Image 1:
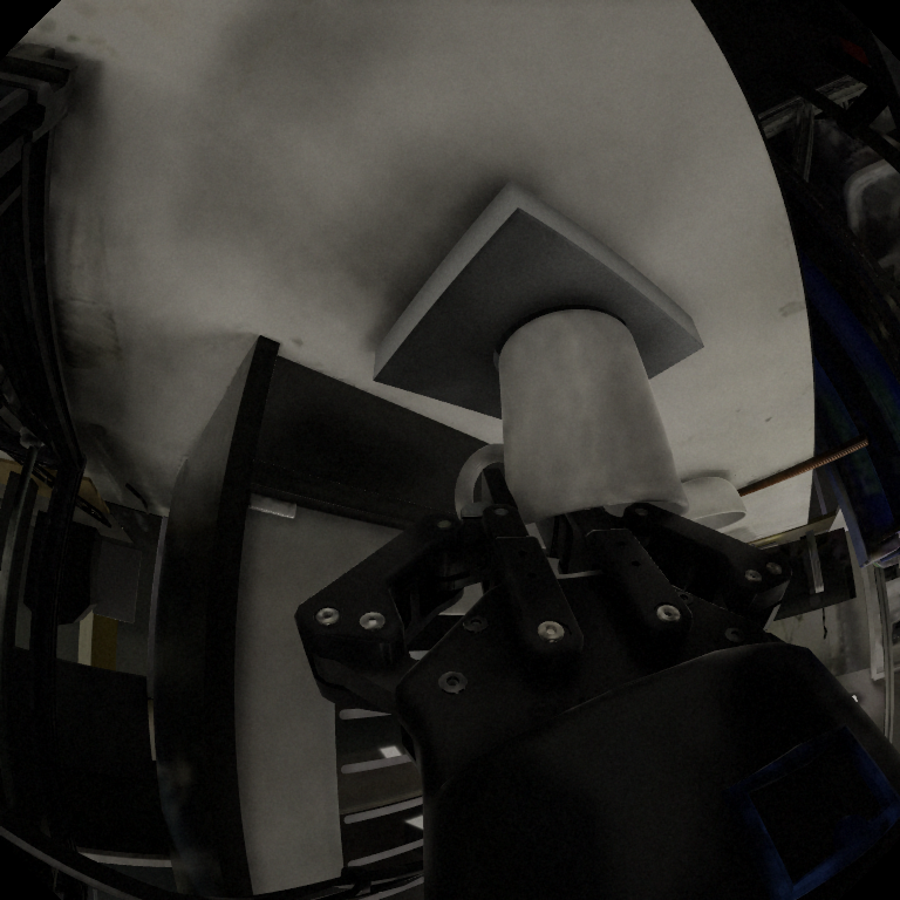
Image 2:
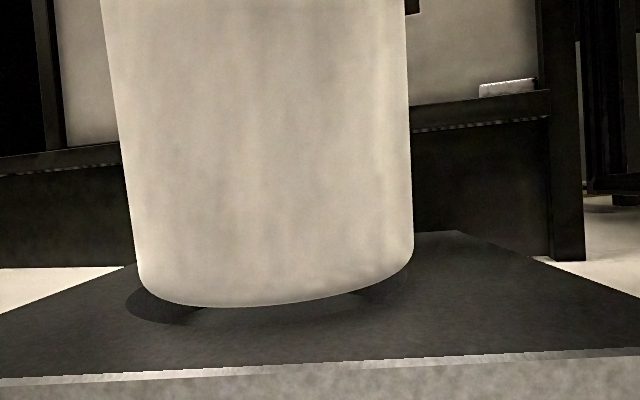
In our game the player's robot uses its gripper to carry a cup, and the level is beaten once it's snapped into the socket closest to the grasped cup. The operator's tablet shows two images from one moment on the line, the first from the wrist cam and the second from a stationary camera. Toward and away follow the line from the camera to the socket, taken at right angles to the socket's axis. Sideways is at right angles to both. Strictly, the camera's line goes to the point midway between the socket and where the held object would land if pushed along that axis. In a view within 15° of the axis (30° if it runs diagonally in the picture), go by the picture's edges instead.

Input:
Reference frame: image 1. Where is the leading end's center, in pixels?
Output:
[565, 351]
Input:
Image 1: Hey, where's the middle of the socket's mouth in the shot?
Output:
[564, 354]
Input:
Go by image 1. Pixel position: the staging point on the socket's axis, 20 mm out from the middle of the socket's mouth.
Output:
[571, 389]
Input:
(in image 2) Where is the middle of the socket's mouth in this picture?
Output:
[272, 277]
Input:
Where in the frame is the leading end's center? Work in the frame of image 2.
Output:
[283, 271]
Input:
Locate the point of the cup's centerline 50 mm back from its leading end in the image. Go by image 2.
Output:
[264, 65]
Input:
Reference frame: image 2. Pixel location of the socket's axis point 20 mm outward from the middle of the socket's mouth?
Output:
[266, 199]
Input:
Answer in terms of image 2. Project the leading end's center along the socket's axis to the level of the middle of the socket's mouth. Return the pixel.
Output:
[283, 280]
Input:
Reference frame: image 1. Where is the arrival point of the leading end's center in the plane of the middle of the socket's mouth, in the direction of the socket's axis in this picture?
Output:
[564, 347]
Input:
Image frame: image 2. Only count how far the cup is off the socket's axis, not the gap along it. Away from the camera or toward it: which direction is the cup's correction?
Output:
Away from the camera.
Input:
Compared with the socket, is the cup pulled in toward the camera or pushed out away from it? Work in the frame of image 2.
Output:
Pulled in
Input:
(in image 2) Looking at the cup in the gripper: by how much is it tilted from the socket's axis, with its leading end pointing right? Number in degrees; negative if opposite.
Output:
1
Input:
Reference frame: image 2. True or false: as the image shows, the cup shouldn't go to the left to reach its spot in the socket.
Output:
False
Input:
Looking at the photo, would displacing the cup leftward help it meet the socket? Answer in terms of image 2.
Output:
Yes
